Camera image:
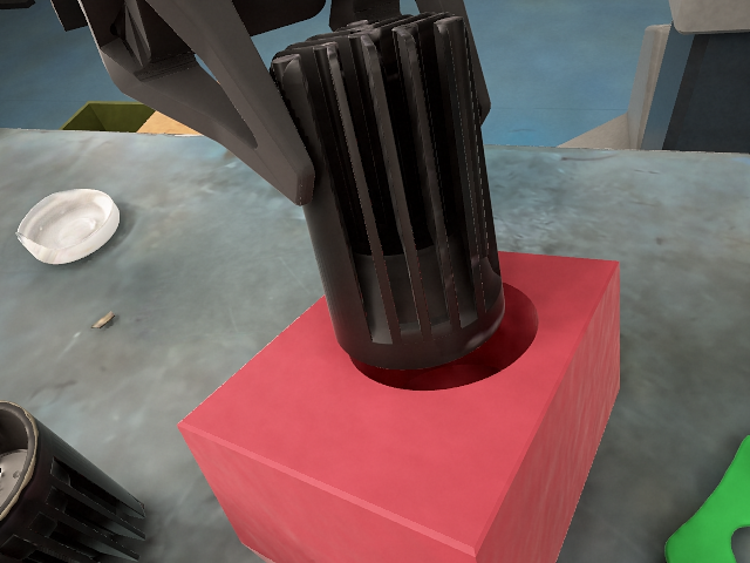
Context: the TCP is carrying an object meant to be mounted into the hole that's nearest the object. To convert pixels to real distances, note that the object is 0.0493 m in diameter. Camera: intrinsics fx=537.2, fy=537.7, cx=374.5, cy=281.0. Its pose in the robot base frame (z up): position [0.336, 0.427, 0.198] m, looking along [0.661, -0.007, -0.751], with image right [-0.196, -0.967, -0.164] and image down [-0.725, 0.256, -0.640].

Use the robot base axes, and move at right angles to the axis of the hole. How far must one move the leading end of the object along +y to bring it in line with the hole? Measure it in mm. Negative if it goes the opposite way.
-4.6
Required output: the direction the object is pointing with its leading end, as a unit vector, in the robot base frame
[-0.29, 0.02, -0.96]
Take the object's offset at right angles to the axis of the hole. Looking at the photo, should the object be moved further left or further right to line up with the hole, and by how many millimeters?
Further right, 5.3 mm
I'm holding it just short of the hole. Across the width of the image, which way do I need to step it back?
To the right.
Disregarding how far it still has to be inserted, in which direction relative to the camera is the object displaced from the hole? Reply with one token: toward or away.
away
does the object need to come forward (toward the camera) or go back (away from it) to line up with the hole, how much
forward, 6.4 mm
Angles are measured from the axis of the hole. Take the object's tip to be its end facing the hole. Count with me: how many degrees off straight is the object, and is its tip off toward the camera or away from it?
3 degrees, away from the camera.
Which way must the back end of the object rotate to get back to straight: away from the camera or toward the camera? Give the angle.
Away from the camera, 3°
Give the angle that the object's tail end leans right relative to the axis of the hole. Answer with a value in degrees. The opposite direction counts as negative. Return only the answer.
1
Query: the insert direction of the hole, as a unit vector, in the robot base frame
[-0.34, 0.00, -0.94]
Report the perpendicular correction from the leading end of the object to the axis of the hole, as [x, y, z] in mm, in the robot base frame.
[-6.5, -4.6, 2.4]
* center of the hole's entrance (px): [439, 325]
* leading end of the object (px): [417, 311]
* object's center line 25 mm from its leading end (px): [402, 236]
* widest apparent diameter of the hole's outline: 193 px
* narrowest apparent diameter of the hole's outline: 111 px
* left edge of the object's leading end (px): [334, 327]
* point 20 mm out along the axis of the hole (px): [426, 263]
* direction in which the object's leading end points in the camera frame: [0.20, 0.83, 0.53]
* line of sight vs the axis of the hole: 55°
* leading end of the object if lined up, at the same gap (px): [438, 320]
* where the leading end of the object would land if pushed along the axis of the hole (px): [418, 316]
